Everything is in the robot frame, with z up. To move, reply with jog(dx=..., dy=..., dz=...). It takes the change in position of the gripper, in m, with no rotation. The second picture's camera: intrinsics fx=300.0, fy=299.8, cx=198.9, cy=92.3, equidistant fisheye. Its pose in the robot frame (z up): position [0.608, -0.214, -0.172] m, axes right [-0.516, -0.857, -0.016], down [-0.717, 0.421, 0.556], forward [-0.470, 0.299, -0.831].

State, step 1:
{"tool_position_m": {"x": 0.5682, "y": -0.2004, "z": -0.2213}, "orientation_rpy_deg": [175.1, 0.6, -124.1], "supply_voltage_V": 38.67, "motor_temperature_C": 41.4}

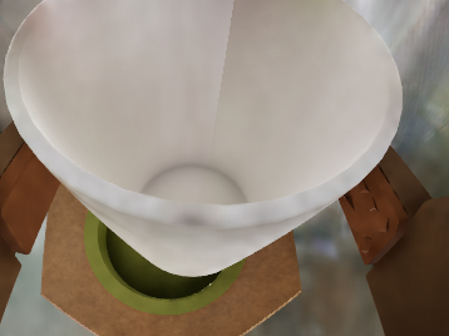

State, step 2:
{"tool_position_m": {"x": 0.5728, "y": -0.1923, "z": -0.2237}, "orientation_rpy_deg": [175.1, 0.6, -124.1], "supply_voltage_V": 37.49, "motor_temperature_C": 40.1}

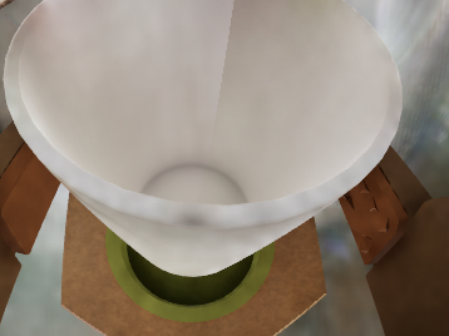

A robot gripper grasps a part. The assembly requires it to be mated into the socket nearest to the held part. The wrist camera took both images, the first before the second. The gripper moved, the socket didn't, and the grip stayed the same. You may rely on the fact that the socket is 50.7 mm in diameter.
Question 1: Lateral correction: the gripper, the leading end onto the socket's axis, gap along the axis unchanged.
jog(dx=-0.0017, dy=0.0016, dz=0.0068)
